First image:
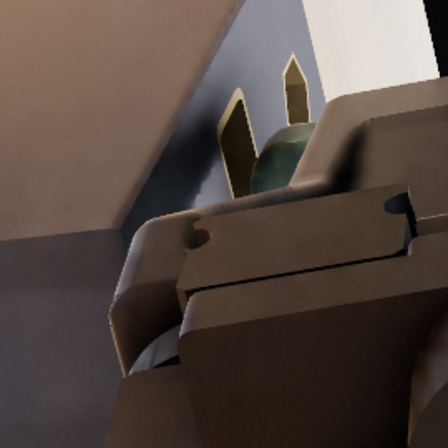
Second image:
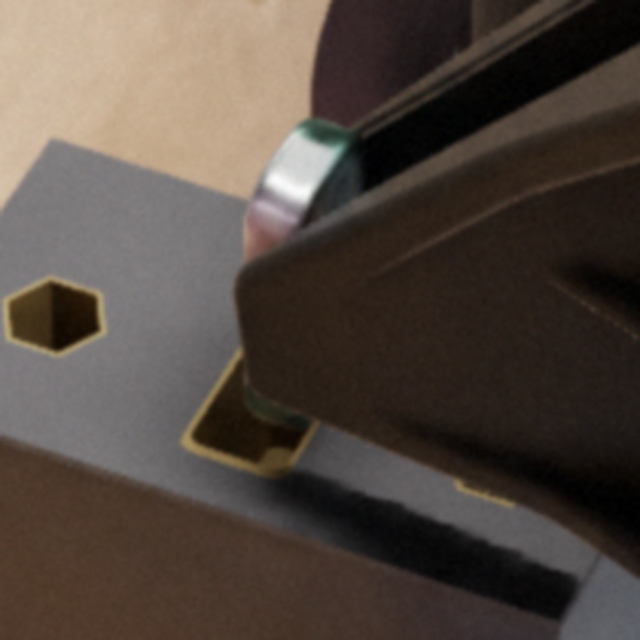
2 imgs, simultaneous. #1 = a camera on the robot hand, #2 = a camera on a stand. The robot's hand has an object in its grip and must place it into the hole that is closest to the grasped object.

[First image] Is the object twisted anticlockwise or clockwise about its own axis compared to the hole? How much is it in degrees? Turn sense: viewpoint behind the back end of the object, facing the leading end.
Clockwise, 2°

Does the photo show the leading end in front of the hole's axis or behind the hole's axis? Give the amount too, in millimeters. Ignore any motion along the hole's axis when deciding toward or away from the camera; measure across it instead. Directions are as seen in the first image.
In front, 2.8 mm

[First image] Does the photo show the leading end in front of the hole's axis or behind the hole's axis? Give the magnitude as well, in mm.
In front, 2.8 mm

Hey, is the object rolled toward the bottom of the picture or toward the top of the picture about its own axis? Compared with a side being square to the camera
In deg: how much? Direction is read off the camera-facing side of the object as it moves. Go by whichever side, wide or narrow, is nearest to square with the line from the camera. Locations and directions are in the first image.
Down, 24°
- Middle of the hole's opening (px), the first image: [251, 202]
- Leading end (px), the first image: [260, 208]
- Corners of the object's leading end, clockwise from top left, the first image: [252, 137], [280, 253], [268, 279], [239, 161]
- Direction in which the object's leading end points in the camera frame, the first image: [-0.97, 0.15, 0.21]
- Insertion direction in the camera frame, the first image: [-0.97, 0.14, 0.21]
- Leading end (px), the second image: [305, 392]
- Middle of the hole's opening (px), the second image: [276, 389]
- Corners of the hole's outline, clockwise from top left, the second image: [271, 308], [365, 339], [282, 472], [186, 441]
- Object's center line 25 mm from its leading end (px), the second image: [305, 159]
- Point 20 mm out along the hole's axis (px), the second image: [277, 204]
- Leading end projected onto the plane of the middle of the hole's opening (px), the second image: [305, 406]
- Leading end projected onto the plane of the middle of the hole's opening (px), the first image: [242, 210]
